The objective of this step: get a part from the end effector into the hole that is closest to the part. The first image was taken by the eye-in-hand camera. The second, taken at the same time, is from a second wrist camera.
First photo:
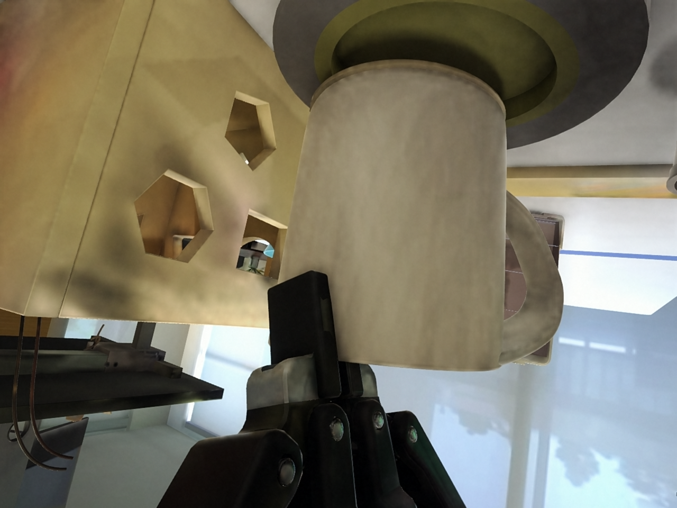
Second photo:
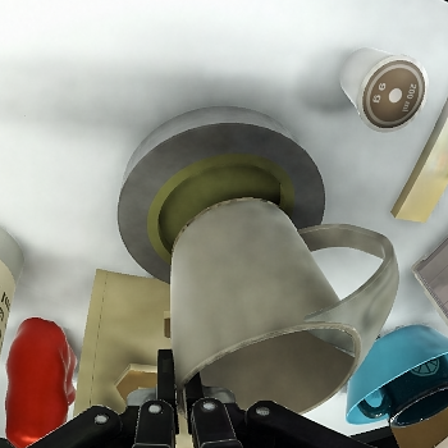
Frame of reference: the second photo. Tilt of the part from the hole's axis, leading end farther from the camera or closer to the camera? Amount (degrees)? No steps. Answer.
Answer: farther, 4°
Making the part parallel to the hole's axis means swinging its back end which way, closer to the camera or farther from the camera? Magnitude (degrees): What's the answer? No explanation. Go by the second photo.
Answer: farther, 4°
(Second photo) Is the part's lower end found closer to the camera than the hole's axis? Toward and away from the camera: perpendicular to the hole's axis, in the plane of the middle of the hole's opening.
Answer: no
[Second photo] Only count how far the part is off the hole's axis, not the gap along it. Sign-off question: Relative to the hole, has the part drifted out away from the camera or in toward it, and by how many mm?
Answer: Out away from the camera, 18.4 mm
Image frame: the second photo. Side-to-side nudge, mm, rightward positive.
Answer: -2.0 mm
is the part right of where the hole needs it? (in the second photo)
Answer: yes
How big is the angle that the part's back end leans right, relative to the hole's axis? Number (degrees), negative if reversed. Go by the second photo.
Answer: 1
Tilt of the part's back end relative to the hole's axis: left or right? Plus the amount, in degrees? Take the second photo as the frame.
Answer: right, 1°
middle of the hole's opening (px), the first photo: (436, 83)
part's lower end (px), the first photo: (404, 119)
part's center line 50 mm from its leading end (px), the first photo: (392, 228)
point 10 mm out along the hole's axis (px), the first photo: (432, 105)
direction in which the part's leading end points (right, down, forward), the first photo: [0.13, -0.97, 0.19]
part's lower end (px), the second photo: (234, 251)
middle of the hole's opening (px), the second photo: (224, 222)
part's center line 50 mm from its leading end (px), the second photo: (250, 308)
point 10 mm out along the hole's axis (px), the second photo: (226, 232)
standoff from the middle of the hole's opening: 9.0 mm
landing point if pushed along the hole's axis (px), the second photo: (232, 242)
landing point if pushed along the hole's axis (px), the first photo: (407, 101)
